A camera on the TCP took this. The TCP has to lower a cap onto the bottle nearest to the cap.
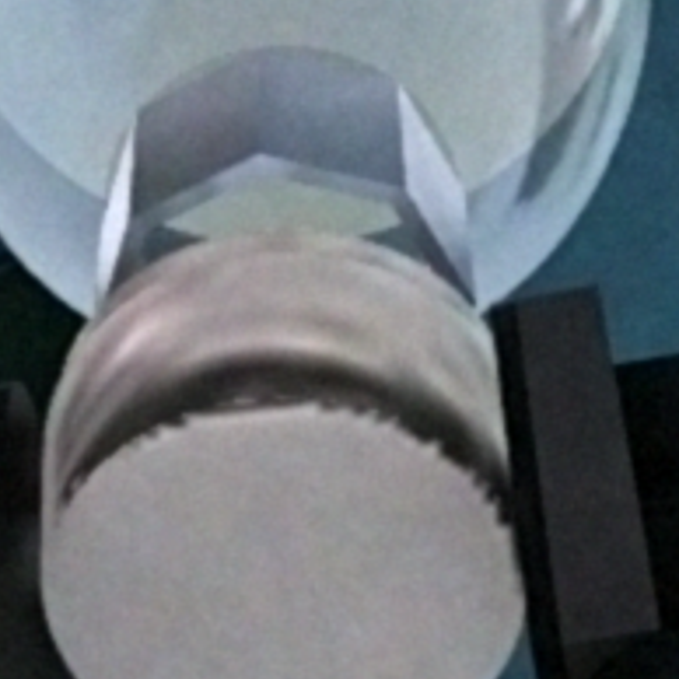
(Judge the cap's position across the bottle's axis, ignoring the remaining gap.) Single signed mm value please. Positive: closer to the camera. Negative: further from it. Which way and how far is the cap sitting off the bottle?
-3.9

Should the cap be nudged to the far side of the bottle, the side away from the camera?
No

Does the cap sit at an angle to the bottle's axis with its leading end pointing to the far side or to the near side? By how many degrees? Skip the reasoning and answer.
Near side, 1°

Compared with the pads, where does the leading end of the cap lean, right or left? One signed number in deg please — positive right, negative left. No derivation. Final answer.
0

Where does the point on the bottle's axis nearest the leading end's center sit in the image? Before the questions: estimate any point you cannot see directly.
(281, 370)

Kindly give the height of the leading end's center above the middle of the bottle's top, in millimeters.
5.8 mm

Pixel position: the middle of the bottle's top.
(281, 323)

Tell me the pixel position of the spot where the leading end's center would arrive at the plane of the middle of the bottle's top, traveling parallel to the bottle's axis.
(283, 371)

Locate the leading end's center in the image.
(283, 419)

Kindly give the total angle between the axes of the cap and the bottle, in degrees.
1°
